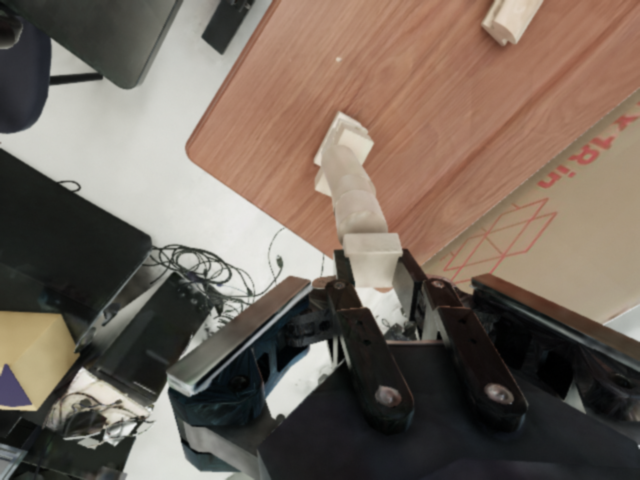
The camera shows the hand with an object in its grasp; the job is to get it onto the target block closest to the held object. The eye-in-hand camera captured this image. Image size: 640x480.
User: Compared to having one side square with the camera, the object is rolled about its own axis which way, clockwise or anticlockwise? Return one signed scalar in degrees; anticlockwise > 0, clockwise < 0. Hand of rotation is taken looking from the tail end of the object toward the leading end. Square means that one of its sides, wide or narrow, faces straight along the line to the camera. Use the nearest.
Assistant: -12
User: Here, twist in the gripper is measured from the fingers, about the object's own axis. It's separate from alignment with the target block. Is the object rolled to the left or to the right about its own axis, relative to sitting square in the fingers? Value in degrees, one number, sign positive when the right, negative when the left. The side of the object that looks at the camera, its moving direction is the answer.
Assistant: -1
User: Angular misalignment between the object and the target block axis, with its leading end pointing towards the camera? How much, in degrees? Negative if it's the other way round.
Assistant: 13
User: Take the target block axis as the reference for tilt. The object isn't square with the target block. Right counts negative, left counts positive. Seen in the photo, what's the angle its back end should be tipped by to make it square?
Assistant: -5°
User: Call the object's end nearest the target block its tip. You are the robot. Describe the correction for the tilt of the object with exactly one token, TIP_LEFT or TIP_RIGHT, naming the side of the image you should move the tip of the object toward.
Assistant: TIP_LEFT
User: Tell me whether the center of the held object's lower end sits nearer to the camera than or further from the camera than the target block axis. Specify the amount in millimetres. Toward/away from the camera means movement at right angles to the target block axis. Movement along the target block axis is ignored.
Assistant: further, 9 mm
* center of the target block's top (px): [362, 233]
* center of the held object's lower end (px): [367, 251]
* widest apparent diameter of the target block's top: 51 px
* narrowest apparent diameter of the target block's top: 43 px
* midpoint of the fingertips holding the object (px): [369, 265]
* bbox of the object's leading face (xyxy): [340, 232, 397, 268]
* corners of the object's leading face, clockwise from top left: [343, 232], [397, 232], [389, 267], [340, 268]
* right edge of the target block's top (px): [388, 226]
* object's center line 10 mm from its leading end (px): [369, 264]
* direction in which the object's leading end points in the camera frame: [-0.01, -0.71, 0.70]
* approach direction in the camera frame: [-0.02, -0.51, 0.86]
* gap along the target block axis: 5 mm
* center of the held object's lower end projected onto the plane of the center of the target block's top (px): [366, 247]
